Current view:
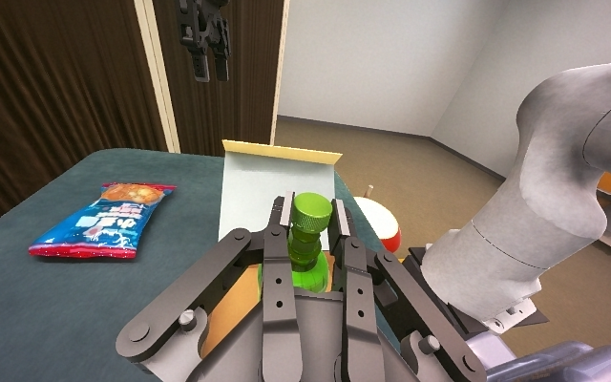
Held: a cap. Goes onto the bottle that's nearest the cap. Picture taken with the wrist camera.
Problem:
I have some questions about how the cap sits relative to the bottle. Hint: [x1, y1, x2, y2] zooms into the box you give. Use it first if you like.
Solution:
[240, 170, 340, 270]
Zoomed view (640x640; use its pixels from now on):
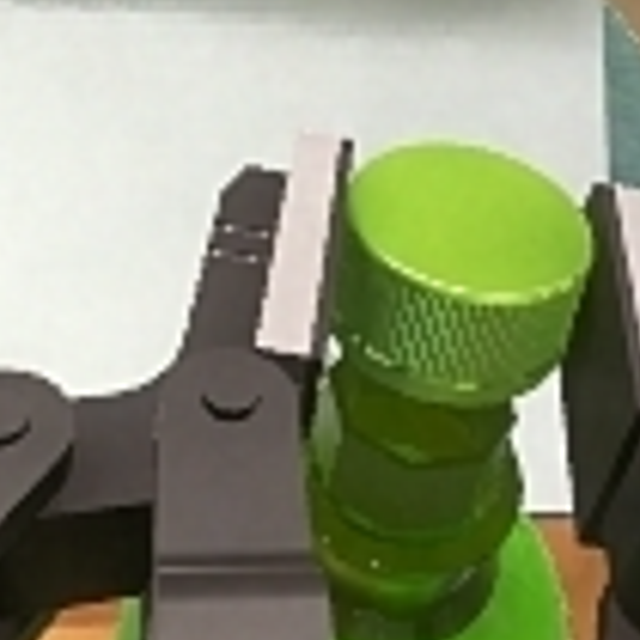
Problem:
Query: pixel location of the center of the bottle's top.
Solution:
(422, 393)
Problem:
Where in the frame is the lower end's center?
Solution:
(443, 313)
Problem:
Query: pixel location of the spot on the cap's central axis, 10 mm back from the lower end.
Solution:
(461, 250)
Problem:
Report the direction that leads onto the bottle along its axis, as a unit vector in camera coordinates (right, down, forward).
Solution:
[-0.20, 0.80, 0.57]
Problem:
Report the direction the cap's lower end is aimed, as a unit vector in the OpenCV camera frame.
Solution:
[-0.19, 0.81, 0.55]
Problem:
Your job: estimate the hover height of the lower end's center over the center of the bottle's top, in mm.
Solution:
13 mm
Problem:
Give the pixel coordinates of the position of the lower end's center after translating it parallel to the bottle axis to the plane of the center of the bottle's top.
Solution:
(423, 383)
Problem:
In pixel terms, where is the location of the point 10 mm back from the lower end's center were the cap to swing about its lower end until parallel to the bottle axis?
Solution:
(461, 252)
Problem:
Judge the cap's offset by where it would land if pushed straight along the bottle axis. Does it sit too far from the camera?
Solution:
Yes.
